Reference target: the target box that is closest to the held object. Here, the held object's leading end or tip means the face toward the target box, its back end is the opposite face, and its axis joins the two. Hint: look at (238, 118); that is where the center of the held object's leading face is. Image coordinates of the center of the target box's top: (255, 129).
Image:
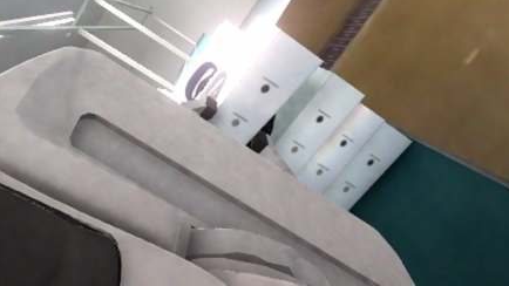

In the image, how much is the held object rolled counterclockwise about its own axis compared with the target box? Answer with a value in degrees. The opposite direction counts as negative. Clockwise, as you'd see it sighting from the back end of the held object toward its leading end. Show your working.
Across its leading end, its midline runs from (190, 174) to (302, 45)
Matched to the target box, that would run from (189, 184) to (296, 43)
So it's rolled about 9° clockwise
Answer: -9
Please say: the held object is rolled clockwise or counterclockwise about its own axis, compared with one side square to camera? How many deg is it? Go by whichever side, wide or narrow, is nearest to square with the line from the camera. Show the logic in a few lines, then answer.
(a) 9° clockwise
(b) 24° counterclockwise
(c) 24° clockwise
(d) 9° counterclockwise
Across its leading end, its midline runs from (190, 174) to (302, 45)
Square to the camera, that would run from (189, 199) to (284, 43)
So it's rolled about 24° clockwise
Answer: c
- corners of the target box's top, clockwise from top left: (291, 55), (332, 71), (212, 221), (208, 165)
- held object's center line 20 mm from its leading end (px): (220, 107)
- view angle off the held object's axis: 68°
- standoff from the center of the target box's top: 27.8 mm
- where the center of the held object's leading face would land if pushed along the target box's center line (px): (263, 134)
